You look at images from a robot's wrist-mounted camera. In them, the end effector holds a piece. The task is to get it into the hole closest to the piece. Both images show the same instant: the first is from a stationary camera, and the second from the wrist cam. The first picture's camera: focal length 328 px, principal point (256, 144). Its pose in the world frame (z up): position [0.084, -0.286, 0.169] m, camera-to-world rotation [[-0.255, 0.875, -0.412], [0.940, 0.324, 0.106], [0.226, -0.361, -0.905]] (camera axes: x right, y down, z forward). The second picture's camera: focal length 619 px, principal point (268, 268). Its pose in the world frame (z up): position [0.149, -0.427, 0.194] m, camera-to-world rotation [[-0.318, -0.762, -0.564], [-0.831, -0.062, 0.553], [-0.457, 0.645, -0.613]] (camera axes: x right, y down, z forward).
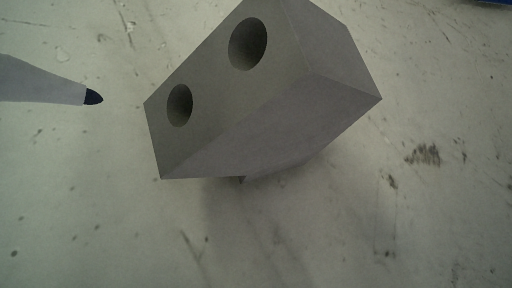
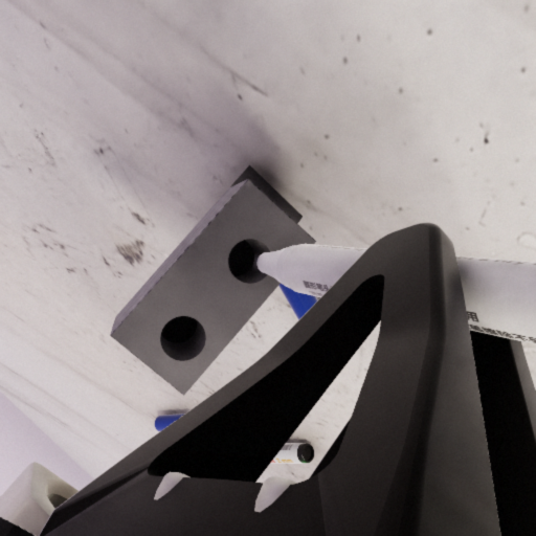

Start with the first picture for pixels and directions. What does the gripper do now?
Swing the piece's tail end 5 degrees toward the bottom of the picture and 15 degrees to the near side, pivoting on its leading end. Shift the piece 2 mm toward the top of the picture and 2 mm to the far side. Then slide it straight in.
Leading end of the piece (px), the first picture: (103, 100)
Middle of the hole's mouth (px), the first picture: (179, 105)
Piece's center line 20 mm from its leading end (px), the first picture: (17, 81)
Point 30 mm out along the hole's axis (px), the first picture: (89, 92)
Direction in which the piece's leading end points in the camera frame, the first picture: [0.81, 0.16, 0.56]
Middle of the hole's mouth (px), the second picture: (250, 261)
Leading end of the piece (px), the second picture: (258, 261)
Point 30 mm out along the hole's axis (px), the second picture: (267, 265)
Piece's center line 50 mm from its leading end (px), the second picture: (354, 276)
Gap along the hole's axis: 27 mm
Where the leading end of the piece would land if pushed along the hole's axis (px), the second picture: (243, 257)
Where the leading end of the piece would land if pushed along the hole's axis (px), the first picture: (181, 111)
